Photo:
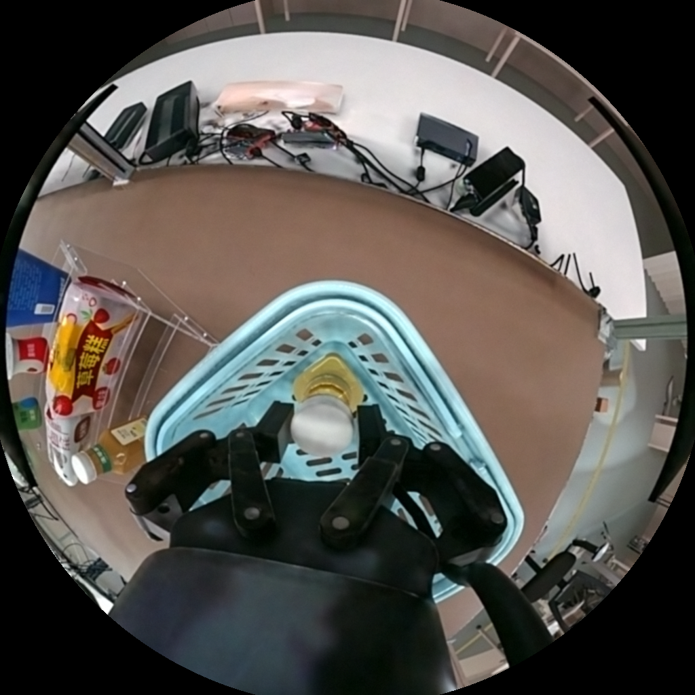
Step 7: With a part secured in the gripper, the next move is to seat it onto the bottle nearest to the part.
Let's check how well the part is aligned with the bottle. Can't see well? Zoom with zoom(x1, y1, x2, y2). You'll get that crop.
zoom(280, 380, 380, 480)
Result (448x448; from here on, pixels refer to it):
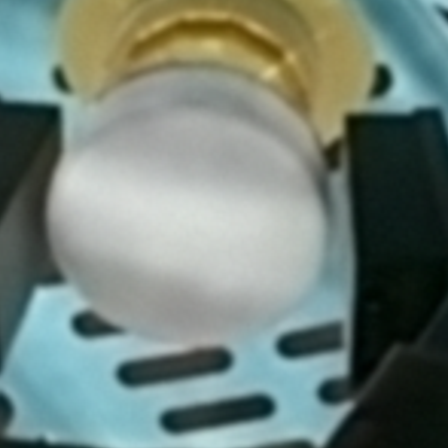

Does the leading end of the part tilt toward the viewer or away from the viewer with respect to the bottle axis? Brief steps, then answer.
If it were straight, the part would be seen about 17° from end-on
It's seen about 27° from end-on
Its tail end leans 27 - 17 = 10° away from the viewer, so its leading end points toward the viewer
=> Toward

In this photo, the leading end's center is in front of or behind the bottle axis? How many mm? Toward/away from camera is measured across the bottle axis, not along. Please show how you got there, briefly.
Leading end at (197, 181), bottle at (203, 134)
Gap along the axis ≈ 6.3 mm
Pushed straight on, it lands at (198, 168)
Its miss has a component of 35.1 px away from the viewer
Scale that way ≈ 6.25 px/mm
Offset = 35.1 / 6.25 = 5.6 mm
=> 5.6 mm behind

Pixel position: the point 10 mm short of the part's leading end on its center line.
(190, 212)

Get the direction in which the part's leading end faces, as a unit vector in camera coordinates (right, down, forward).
[0.00, -0.16, 0.99]
